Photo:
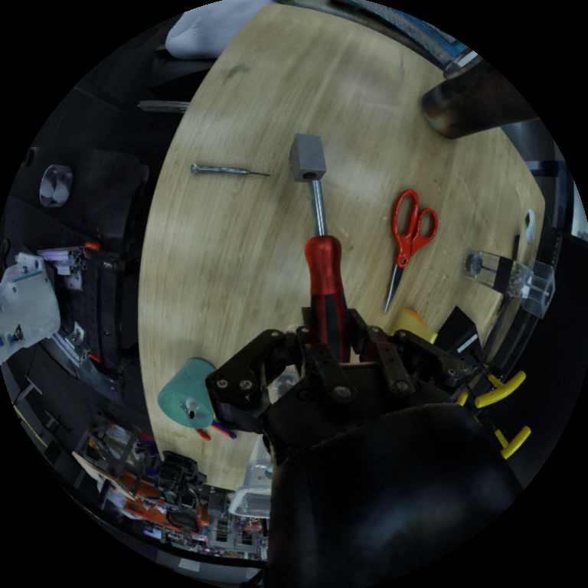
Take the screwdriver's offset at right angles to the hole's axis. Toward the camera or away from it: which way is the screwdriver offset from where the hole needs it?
Away

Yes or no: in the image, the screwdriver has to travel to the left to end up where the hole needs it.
Yes

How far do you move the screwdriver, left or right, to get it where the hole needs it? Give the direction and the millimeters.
3.2 mm left

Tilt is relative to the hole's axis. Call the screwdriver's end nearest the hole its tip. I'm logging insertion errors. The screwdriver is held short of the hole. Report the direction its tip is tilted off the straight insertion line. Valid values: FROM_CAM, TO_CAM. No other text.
TO_CAM
